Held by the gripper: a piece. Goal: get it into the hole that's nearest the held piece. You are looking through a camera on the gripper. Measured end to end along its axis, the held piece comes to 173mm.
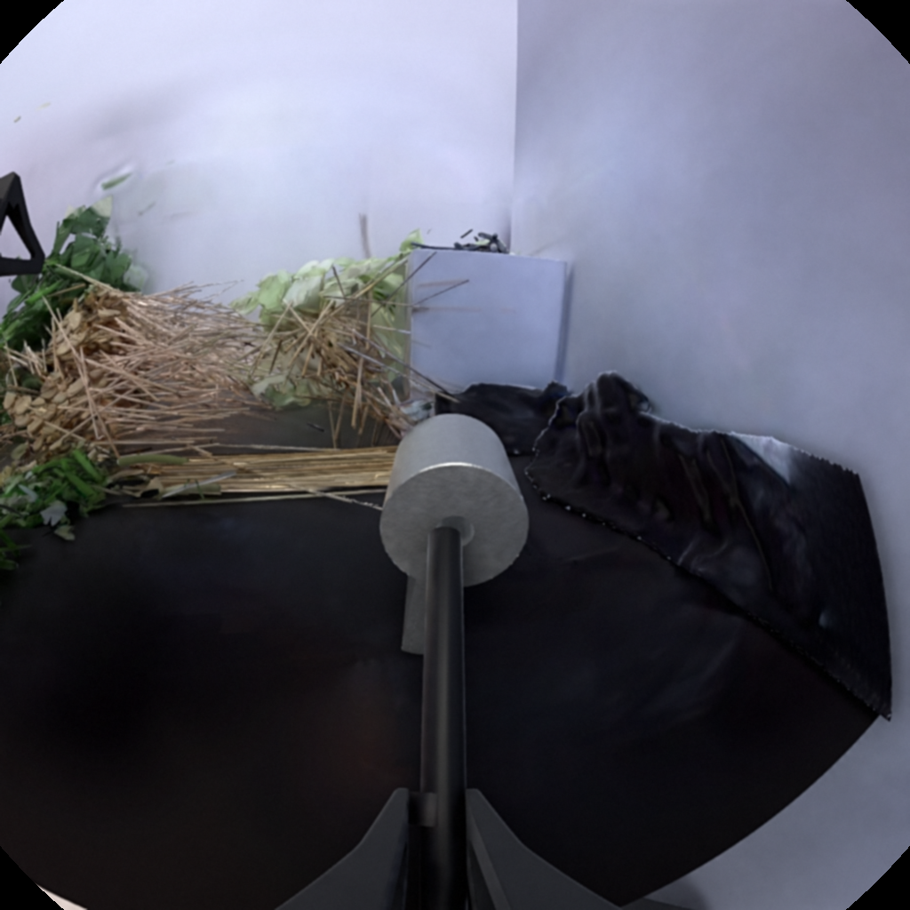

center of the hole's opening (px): [454, 532]
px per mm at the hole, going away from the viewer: 2.2
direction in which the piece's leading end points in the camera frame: [0.00, -0.68, 0.73]
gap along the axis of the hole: 2 mm
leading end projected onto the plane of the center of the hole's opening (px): [444, 532]

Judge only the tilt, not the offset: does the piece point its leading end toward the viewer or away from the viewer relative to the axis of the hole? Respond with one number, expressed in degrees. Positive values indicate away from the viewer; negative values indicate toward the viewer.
-20

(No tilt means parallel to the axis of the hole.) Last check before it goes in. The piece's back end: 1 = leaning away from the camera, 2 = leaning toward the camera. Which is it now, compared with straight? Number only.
1

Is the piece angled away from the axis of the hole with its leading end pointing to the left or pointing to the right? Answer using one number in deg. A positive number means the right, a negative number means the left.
+2

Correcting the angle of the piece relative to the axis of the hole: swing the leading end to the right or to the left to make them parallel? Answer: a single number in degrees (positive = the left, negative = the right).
+2
